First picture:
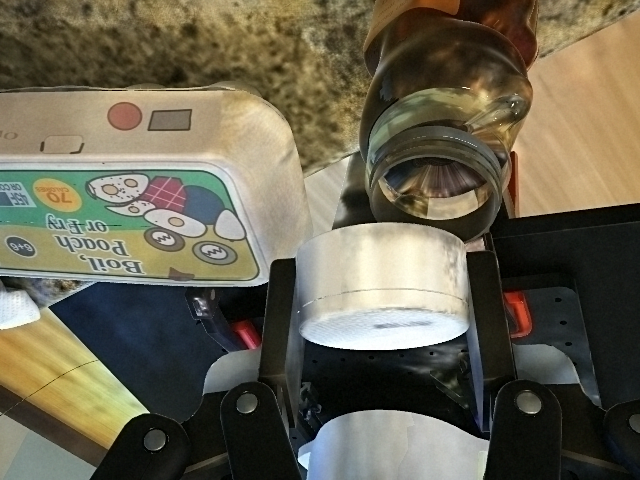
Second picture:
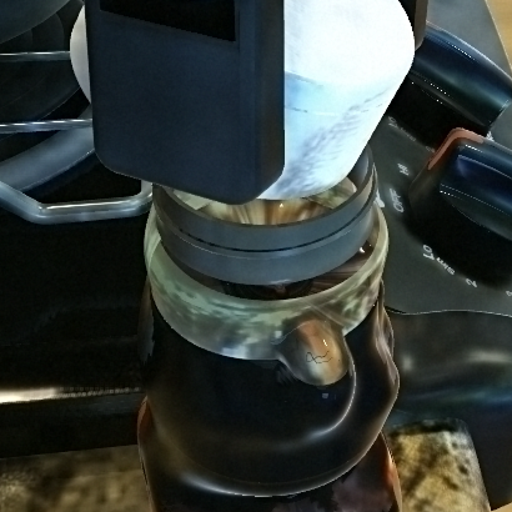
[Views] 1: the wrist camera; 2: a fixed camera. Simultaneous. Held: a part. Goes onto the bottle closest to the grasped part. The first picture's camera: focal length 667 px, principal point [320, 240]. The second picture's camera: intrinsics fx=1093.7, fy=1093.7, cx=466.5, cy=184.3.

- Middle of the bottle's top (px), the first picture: [432, 204]
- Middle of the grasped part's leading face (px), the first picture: [379, 255]
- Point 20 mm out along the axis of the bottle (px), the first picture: [426, 261]
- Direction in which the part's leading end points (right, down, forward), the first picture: [-0.01, -0.93, 0.37]
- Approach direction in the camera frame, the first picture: [0.19, -0.72, 0.67]
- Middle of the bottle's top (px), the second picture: [266, 158]
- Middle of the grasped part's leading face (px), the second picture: [222, 89]
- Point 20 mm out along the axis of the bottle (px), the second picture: [264, 46]
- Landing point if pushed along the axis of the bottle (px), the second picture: [227, 198]
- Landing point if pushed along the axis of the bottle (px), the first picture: [389, 201]

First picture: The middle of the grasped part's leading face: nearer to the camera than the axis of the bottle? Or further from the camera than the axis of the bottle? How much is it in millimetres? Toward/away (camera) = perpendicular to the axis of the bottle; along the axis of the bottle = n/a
Further, 1.1 mm

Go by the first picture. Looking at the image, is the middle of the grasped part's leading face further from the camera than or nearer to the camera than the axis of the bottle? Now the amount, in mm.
Further, 1.1 mm

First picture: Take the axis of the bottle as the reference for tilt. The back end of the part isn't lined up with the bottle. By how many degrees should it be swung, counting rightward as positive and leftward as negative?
-11°

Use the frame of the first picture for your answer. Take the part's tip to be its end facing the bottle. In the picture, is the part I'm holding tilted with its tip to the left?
Yes

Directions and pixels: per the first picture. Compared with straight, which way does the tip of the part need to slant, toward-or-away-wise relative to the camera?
Away from the camera

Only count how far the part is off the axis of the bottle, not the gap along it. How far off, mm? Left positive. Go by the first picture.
11.2 mm

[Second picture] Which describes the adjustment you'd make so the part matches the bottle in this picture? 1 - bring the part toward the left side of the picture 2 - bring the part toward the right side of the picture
2
